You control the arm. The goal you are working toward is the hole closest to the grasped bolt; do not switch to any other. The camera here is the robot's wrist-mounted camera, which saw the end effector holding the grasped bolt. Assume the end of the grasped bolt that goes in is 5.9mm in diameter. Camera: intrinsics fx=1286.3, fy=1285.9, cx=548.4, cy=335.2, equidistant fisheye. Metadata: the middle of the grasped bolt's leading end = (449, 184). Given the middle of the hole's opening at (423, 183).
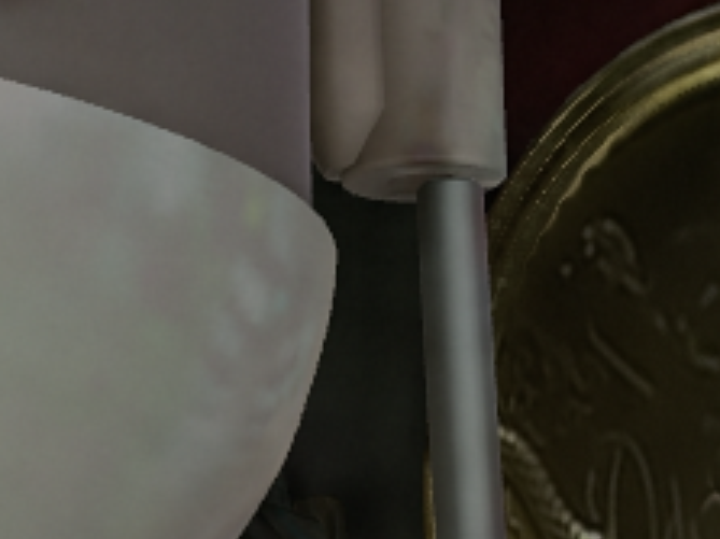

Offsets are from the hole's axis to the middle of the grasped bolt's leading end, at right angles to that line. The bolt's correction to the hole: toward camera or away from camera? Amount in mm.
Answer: Away from camera, 2.8 mm.
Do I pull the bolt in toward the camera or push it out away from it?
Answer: Push it out away from the camera, 2.8 mm.
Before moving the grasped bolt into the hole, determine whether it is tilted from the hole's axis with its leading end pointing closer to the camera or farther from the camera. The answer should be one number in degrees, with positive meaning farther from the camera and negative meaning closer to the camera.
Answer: +4.8
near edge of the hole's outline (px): (423, 174)
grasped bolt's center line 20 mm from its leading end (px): (462, 408)
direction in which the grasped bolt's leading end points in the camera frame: [-0.07, -0.98, 0.21]
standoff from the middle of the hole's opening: 0.9 mm
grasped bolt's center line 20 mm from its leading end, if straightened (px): (460, 410)
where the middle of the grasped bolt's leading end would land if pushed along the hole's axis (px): (448, 174)
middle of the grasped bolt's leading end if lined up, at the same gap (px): (424, 193)
